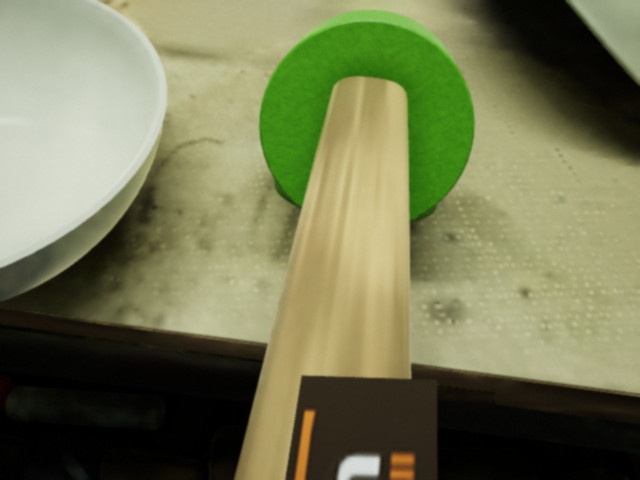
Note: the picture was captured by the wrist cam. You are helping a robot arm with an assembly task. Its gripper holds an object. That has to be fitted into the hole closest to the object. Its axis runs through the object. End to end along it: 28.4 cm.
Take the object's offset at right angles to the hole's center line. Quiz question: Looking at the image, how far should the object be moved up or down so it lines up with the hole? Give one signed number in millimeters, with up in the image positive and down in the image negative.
-9.6 mm

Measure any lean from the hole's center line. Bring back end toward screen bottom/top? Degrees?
Toward screen top, 9°

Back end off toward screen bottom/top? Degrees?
Toward screen bottom, 9°

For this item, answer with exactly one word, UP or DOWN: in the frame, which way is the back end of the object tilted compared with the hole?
DOWN

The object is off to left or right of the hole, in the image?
Right

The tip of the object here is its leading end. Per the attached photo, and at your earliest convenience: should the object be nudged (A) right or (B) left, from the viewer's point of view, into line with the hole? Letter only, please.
B
